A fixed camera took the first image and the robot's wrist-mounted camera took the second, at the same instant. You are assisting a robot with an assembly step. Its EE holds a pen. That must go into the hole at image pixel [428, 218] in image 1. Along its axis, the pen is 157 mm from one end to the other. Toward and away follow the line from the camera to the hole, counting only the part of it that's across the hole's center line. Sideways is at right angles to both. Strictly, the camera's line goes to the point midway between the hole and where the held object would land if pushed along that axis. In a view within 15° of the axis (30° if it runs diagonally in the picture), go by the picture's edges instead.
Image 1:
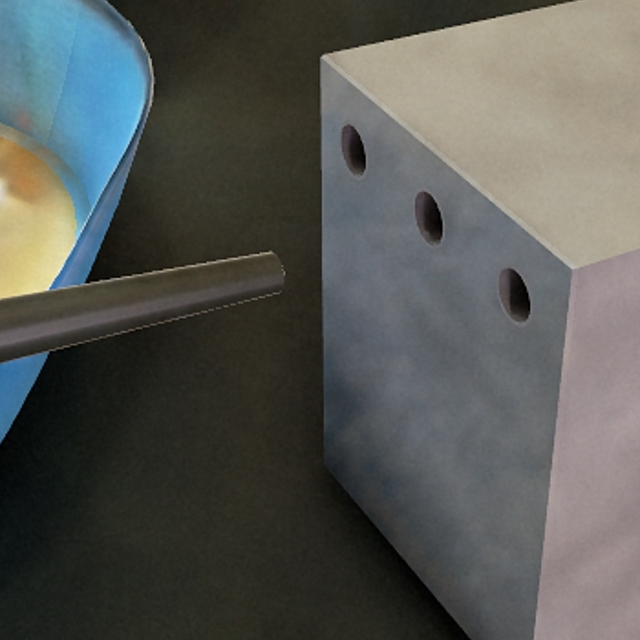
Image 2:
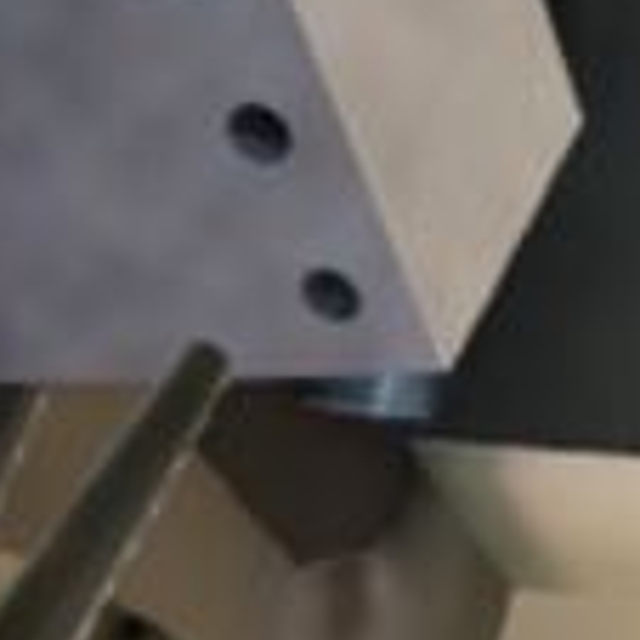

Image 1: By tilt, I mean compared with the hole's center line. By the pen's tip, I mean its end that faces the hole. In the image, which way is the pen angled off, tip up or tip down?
Tip down
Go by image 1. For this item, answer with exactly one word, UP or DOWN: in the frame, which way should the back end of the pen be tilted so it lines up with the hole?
DOWN
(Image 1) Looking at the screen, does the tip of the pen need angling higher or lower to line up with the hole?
Higher
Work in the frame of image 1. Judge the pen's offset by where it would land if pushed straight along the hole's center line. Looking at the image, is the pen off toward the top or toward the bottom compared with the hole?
It's off toward the bottom of the image.
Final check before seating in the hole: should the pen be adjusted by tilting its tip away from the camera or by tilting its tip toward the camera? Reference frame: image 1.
It should be adjusted by tilting its tip 3° toward the camera.
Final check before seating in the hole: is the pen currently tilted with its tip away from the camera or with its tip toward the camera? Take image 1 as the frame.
It is tilted with its tip 3° away from the camera.
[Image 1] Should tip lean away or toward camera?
toward
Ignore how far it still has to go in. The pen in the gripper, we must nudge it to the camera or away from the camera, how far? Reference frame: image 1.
Away from the camera, 7.7 mm.
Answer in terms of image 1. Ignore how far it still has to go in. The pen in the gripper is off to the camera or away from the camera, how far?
To the camera, 7.7 mm.
